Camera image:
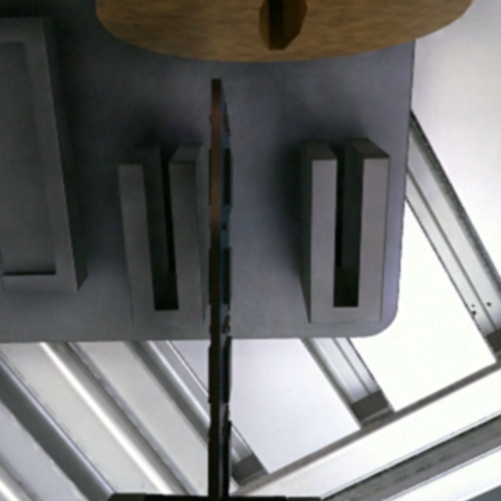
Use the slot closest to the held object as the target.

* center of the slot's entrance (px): (281, 22)
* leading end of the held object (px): (222, 103)
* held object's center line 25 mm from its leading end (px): (221, 260)
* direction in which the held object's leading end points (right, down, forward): [0.01, -1.00, -0.03]
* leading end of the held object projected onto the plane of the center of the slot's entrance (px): (220, 34)
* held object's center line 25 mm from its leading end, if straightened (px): (225, 259)
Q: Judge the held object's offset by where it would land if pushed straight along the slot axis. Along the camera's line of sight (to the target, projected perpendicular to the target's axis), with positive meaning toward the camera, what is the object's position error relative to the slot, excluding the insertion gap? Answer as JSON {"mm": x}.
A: {"mm": -6}
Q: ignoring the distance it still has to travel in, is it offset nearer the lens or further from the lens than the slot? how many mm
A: further from the lens, 6 mm
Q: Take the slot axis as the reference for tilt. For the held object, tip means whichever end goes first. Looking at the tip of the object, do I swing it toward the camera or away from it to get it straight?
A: Toward
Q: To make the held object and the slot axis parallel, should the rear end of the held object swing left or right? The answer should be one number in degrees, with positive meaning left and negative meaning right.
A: -1
